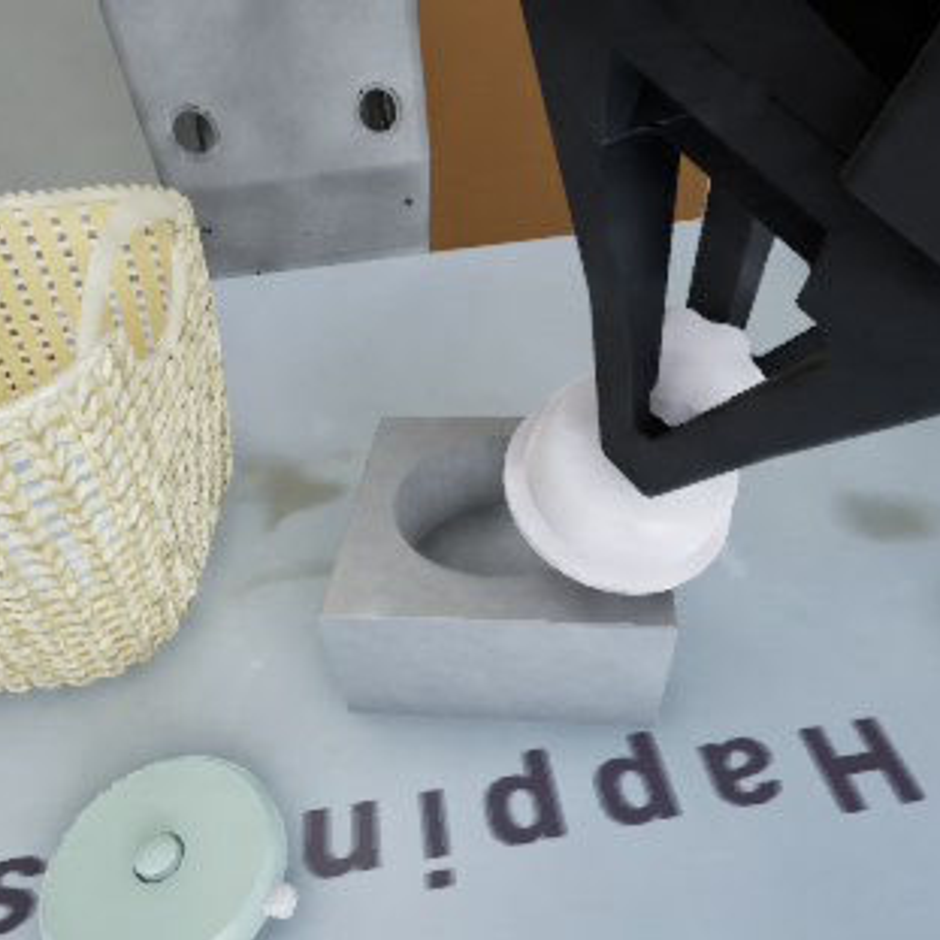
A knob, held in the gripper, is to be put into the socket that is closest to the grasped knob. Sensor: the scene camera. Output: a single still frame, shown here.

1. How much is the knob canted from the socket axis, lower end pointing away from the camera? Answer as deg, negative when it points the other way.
16
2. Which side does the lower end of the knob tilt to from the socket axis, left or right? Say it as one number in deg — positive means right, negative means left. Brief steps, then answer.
Lower end at (614, 491)
30 mm back along its center line: (669, 405)
If it were straight, that would be at (628, 373)
The difference has a component of 38.9 px right
At about 5.25 px/mm, that's 38.9 / 5.25 = 7.4 mm
Its top leans asin(7.4 / 30) = 14° that way, so its lower end points left
=> -14
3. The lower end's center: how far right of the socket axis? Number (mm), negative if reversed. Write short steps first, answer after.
Lower end at (614, 491), socket at (501, 498)
Gap along the axis ≈ 15.0 mm
Pushed straight in, it lands at (609, 539)
Its miss has a component of 109.0 px right
Scale that way ≈ 3.96 px/mm
Offset = 109.0 / 3.96 = 27.5 mm
=> 27.5
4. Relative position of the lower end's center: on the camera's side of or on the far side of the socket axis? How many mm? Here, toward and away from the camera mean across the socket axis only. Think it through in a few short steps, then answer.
Lower end at (614, 491), socket at (501, 498)
Gap along the axis ≈ 15.0 mm
Pushed straight in, it lands at (609, 539)
Its miss has a component of 37.3 px towards the camera
Scale that way ≈ 2.62 px/mm
Offset = 37.3 / 2.62 = 14.2 mm
=> 14.2 mm to the camera's side
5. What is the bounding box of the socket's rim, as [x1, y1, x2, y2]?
[393, 435, 612, 576]
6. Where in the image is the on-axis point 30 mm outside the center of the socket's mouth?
(498, 399)
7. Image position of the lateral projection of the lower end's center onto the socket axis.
(499, 452)
